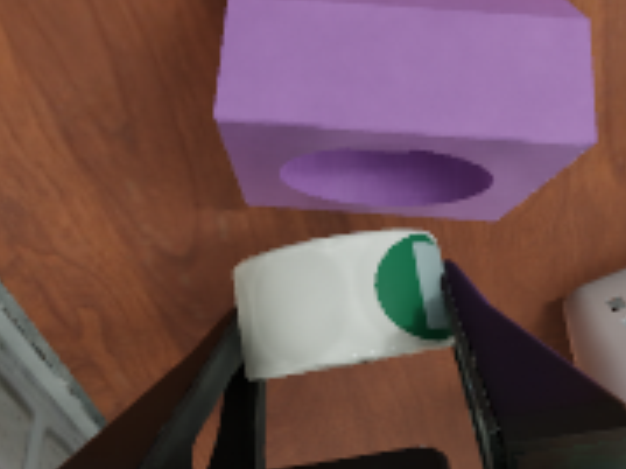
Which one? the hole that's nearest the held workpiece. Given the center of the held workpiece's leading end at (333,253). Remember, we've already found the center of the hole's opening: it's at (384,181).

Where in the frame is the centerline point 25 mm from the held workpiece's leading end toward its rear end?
(350,350)

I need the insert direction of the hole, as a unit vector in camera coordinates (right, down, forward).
[0.06, -0.95, 0.30]

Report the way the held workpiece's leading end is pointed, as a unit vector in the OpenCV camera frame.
[-0.16, -0.94, 0.29]

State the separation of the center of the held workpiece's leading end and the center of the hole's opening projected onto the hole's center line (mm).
18 mm

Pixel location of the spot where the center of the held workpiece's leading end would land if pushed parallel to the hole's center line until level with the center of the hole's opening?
(337,185)

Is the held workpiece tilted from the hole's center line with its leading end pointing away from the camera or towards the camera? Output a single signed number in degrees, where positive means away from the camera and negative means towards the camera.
-1

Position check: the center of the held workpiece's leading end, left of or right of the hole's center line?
left

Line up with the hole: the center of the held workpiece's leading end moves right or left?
right

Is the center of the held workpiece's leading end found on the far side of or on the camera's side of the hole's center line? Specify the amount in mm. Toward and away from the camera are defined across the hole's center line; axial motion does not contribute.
Hard to tell from this view: somewhere between 3 mm to the camera's side and 12 mm to the far side. I'd look again from closer, or from another side.

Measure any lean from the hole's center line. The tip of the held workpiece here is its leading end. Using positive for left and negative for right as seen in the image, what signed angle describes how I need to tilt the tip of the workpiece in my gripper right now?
-13°

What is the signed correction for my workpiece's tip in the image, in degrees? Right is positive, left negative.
13°
